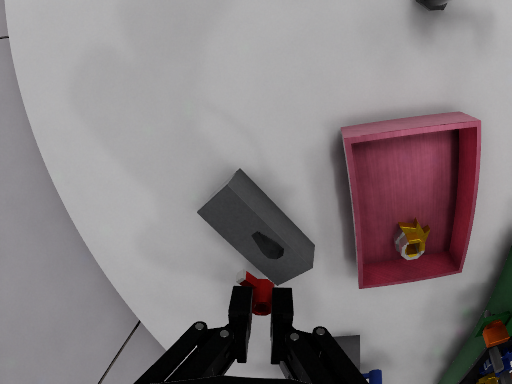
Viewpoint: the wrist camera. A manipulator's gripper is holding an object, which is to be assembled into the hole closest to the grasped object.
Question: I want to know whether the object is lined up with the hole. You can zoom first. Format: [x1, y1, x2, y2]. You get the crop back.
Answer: [190, 200, 310, 320]
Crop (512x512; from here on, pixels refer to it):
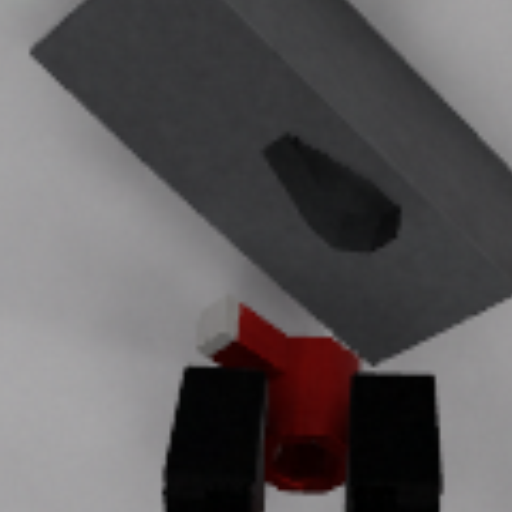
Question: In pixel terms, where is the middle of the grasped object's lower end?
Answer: x=280, y=348
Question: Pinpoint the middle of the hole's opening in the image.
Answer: x=330, y=195
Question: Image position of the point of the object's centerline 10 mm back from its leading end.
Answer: x=275, y=414
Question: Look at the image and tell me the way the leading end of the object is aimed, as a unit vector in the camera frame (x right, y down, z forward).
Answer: [0.06, -0.47, 0.88]
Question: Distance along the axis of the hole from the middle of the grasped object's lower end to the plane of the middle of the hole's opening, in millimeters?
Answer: 33 mm
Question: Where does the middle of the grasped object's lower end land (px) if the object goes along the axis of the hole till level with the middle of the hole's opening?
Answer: x=337, y=178
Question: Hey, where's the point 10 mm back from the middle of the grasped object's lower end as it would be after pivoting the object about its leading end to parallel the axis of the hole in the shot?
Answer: x=259, y=412
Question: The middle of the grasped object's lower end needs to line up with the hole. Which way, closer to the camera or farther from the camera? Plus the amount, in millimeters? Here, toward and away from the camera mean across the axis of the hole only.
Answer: 3 mm farther
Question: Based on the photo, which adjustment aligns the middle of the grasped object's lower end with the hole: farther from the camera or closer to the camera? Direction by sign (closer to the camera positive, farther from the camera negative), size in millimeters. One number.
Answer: -3
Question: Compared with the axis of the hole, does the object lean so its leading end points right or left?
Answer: left
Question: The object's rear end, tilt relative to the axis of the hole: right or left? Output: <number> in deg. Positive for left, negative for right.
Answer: -10
